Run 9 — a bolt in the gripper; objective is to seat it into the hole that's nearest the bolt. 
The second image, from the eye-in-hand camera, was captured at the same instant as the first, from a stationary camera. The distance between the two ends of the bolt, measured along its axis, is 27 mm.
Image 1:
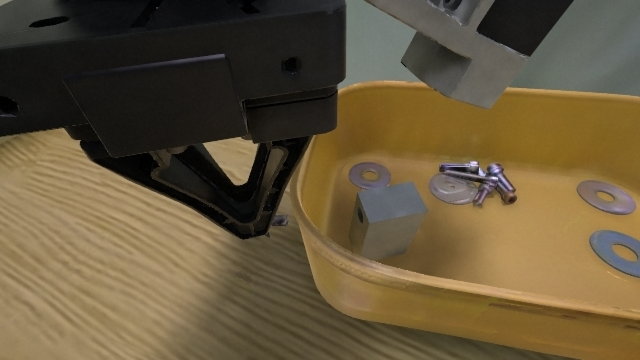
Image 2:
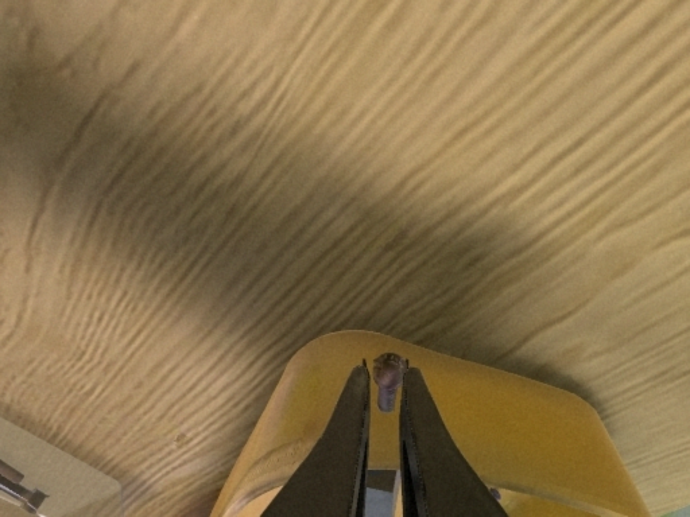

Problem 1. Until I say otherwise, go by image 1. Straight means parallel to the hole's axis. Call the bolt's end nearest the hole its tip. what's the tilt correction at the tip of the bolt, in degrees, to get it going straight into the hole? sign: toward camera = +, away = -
+9°
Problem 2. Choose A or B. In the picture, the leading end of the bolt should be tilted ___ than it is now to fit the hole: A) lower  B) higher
B
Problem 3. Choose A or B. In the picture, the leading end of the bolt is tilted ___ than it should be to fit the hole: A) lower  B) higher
A
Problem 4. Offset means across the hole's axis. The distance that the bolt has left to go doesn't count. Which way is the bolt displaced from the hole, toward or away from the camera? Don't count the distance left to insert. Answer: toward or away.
away
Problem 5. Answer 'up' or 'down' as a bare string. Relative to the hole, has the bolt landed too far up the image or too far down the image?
up
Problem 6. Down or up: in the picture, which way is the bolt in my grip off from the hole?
up
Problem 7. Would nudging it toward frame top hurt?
Yes
